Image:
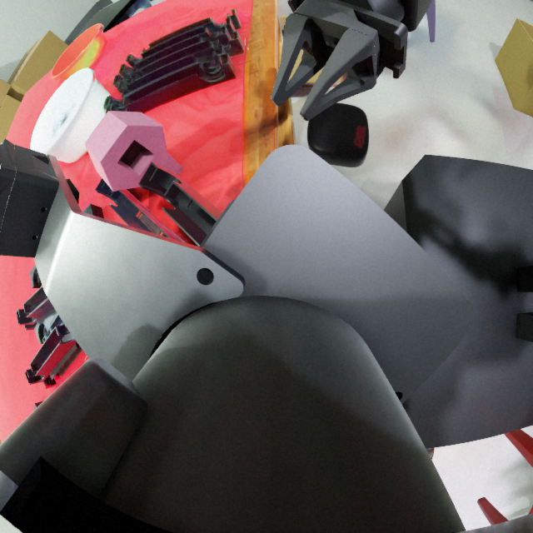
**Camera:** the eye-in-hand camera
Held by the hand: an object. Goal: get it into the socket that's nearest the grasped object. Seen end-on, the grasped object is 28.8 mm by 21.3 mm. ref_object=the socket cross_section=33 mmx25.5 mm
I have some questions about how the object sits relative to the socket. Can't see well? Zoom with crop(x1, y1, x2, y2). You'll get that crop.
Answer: crop(90, 100, 260, 270)
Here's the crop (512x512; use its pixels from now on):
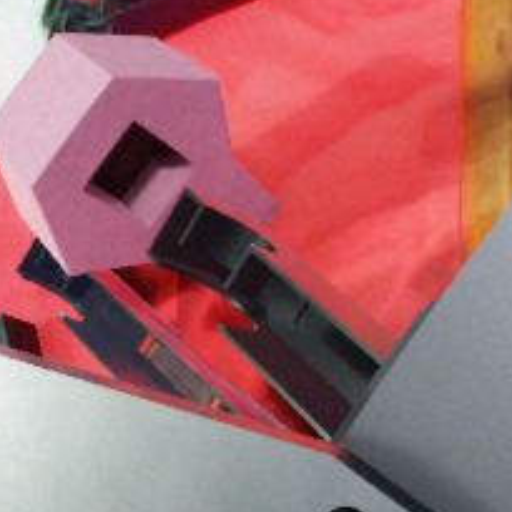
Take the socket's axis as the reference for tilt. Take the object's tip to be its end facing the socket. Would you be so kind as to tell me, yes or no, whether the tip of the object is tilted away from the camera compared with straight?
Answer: Yes
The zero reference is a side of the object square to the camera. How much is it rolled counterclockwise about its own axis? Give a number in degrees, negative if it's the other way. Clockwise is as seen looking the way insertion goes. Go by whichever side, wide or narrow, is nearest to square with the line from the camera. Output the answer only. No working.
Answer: +15
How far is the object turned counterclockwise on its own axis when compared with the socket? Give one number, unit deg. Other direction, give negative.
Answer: +8
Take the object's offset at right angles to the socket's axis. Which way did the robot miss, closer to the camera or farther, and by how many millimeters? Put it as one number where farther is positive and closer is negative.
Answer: +2 mm
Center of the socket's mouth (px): (141, 176)
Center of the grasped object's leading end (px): (201, 235)
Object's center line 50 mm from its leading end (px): (297, 323)
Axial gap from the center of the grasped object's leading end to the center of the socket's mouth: 36 mm
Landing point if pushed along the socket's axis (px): (143, 182)
